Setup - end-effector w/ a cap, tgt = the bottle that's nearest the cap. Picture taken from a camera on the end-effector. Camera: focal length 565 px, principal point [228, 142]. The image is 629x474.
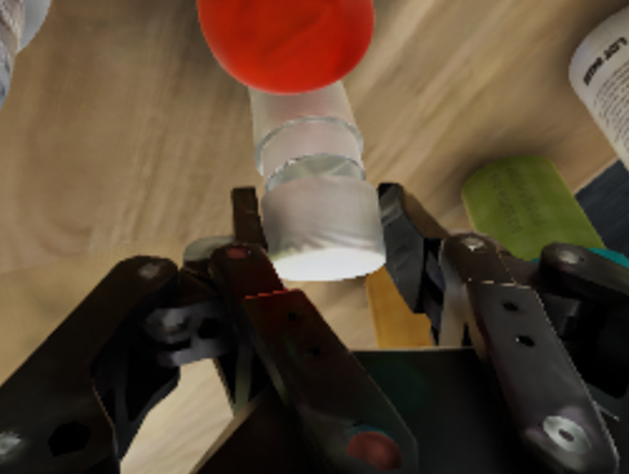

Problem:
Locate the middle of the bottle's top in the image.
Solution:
[315, 186]
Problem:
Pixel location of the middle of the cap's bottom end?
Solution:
[317, 198]
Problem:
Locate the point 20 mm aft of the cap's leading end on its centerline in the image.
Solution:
[325, 268]
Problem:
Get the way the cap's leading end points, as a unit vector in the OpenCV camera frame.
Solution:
[-0.04, -0.89, 0.46]
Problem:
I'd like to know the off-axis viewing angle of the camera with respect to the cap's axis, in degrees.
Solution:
69 degrees
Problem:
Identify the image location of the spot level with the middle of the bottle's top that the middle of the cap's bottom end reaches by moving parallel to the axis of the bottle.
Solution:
[314, 182]
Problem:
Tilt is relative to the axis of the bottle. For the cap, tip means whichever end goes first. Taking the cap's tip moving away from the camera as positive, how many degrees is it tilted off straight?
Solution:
-14°
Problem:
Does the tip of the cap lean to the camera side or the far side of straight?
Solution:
It leans to the camera side, by 14°.
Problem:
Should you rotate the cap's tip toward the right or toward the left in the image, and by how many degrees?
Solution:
Toward the left, 4°
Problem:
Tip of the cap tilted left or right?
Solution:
Right
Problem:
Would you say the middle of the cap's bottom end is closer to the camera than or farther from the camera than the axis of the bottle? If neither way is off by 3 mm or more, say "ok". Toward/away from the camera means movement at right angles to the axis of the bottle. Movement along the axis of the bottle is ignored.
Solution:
ok
